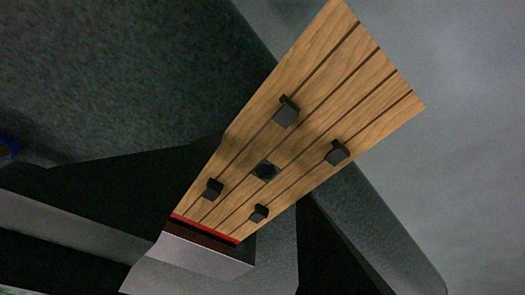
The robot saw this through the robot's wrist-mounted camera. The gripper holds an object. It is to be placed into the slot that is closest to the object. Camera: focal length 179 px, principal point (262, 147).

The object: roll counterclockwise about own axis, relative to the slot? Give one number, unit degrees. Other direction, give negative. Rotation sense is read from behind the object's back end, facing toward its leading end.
0
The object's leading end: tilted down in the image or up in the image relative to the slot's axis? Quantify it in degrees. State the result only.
1° down
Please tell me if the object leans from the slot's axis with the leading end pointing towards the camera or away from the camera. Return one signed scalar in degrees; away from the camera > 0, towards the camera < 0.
-1
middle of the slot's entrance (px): (200, 229)
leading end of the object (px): (203, 227)
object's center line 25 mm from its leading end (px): (217, 213)
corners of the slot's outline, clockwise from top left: (160, 207), (237, 240), (235, 248), (155, 215)
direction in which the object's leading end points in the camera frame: [-0.63, 0.64, 0.43]
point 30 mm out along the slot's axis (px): (218, 213)
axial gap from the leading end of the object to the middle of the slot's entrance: 0.1 cm
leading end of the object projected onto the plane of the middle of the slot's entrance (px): (202, 227)
